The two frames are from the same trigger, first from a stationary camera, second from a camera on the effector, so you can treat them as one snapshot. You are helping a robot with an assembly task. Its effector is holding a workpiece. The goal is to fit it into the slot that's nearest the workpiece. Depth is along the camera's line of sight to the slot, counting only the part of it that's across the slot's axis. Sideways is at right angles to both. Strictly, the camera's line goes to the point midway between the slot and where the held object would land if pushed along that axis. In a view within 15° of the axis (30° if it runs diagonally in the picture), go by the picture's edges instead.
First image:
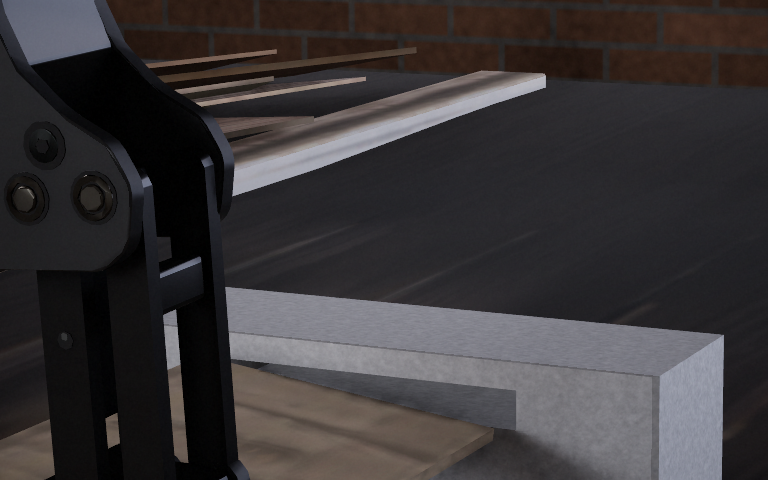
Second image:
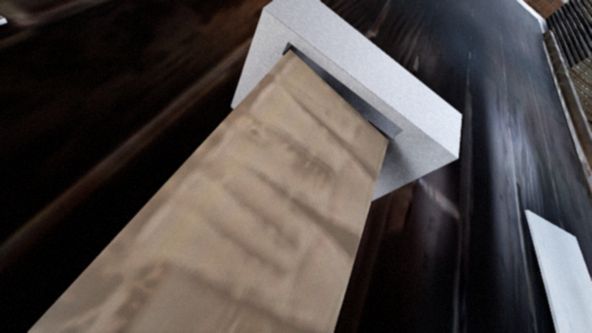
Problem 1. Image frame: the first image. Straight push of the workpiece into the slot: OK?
Not yet. Roll the workpiece 7 degrees counterclockwise, as seen from its rear end. Then push it straight in.

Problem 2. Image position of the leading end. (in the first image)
(343, 396)

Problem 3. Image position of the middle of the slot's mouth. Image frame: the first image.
(354, 391)

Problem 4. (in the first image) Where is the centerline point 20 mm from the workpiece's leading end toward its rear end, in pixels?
(296, 420)

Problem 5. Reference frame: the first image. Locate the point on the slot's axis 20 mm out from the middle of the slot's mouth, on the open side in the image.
(306, 416)

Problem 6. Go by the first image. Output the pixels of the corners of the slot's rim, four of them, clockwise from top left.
(202, 355), (516, 390), (516, 430), (203, 393)

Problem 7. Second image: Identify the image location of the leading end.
(340, 99)

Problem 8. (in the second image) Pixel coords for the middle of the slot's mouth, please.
(343, 92)

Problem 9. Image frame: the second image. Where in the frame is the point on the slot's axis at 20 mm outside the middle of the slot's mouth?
(328, 117)

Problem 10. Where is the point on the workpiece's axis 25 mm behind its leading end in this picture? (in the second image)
(322, 132)

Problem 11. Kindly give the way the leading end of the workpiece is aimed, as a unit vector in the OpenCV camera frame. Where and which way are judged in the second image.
[0.40, -0.71, 0.59]

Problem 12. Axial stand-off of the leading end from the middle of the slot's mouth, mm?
5 mm

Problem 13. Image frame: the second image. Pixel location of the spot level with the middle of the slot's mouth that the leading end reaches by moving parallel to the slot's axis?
(344, 92)

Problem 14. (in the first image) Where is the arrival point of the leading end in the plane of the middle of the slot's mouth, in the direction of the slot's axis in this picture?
(356, 390)
